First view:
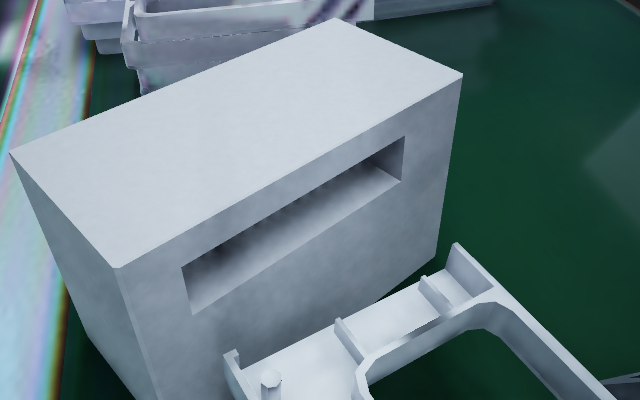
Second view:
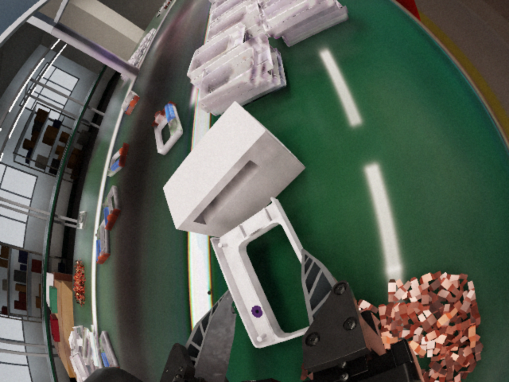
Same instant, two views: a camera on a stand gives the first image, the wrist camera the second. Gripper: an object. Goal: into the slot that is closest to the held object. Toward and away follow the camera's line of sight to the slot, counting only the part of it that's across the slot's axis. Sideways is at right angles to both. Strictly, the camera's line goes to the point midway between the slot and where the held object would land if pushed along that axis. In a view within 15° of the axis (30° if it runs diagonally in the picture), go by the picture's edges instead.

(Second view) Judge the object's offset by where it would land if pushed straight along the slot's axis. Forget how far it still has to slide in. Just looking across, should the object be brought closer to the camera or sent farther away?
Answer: closer
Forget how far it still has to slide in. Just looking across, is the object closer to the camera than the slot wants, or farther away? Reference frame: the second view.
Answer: farther away
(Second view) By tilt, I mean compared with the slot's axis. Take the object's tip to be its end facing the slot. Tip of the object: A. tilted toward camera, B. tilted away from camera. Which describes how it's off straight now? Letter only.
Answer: A
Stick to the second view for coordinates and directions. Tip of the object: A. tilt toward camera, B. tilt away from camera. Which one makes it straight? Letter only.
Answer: B
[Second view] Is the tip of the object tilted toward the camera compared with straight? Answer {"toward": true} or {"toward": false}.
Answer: {"toward": true}
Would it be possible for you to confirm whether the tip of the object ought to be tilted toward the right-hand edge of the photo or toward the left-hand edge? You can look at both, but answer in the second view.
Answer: It ought to be tilted toward the left-hand edge.
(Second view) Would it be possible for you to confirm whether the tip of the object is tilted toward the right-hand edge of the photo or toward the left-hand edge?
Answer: It is tilted toward the right-hand edge.
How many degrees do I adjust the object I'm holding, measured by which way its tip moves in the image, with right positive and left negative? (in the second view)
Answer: -7°
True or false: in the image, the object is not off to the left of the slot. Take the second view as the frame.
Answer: True
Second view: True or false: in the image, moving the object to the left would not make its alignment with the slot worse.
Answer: True
